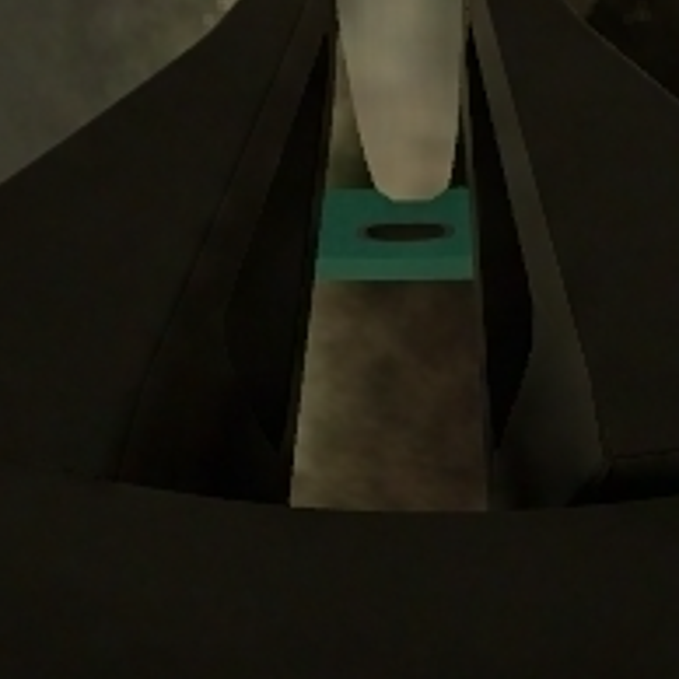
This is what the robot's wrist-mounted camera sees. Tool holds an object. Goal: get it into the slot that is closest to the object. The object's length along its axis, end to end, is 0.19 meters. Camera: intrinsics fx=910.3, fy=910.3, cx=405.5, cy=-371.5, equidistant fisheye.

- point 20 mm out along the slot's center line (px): (392, 213)

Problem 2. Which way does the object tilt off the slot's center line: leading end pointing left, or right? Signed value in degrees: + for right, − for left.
-3.7

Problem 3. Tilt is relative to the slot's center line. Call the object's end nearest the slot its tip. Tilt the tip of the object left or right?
Right
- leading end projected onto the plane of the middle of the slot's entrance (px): (430, 231)

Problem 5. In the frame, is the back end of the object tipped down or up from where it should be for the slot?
up

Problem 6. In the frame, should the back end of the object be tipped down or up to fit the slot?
down
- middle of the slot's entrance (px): (404, 232)
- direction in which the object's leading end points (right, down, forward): [0.04, 0.91, 0.42]
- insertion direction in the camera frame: [0.11, 0.74, 0.67]
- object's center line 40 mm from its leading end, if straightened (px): (380, 136)

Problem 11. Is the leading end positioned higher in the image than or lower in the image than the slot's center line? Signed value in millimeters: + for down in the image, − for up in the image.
0

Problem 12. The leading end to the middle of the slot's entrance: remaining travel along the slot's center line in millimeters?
Can't tell exactly from nearly end-on: roughly 16 to 36 mm. A side view would settle it.
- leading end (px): (413, 199)
